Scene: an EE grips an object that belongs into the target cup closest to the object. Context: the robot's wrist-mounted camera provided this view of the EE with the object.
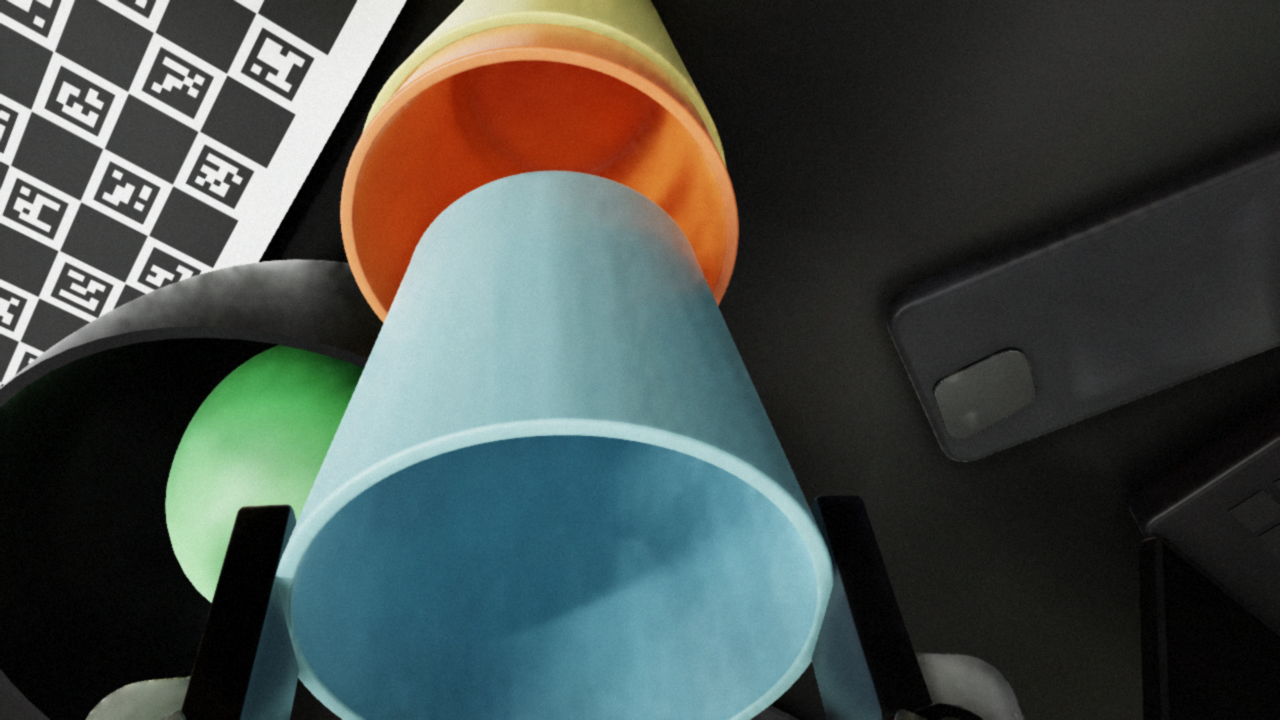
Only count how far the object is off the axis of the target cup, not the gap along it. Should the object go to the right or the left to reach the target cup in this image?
The left

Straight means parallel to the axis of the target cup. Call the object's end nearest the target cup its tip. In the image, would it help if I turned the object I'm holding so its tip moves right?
Yes

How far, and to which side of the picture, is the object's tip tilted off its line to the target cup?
3.7° to the left

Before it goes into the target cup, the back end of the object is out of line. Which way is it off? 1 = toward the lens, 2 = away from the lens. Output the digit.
2

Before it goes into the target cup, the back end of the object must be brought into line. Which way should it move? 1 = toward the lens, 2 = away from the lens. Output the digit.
1

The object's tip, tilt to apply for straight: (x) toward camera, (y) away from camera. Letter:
y

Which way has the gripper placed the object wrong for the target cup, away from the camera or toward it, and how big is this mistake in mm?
Away from the camera, 9.2 mm.
